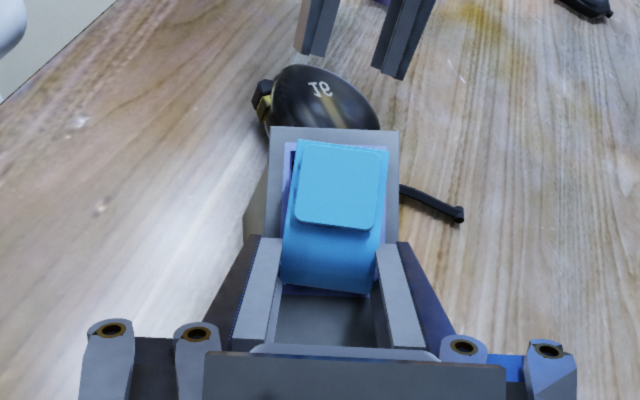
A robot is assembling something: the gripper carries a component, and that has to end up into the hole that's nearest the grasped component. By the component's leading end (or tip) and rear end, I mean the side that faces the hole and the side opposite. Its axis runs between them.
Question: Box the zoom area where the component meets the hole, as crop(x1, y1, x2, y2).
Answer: crop(180, 90, 490, 400)
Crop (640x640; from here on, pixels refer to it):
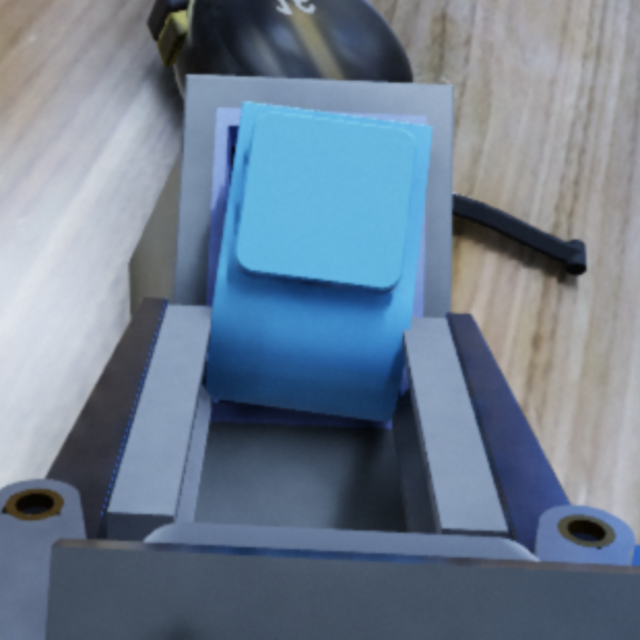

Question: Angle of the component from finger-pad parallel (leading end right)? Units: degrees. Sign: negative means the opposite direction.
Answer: 0

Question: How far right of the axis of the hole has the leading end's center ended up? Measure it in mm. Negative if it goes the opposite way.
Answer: -0.2

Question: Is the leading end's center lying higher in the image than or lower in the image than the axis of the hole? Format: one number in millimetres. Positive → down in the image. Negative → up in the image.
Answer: 2.0

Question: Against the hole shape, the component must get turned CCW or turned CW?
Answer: CCW

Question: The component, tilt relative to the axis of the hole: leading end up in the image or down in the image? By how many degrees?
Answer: 1° down

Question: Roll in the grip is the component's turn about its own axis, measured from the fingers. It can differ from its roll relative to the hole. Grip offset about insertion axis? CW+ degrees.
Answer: +5°

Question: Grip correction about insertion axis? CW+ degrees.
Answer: -5°
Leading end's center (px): (315, 275)
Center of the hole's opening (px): (316, 264)
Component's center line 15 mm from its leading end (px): (318, 258)
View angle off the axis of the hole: 10°
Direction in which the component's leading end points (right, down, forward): [-0.01, 0.22, 0.98]

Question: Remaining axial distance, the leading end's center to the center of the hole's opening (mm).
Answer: Can't tell exactly when looking along the axis: probably 0 to 8 mm. A look from the side would settle it.
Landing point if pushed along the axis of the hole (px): (315, 275)
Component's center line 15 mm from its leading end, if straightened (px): (318, 260)
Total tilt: 1°
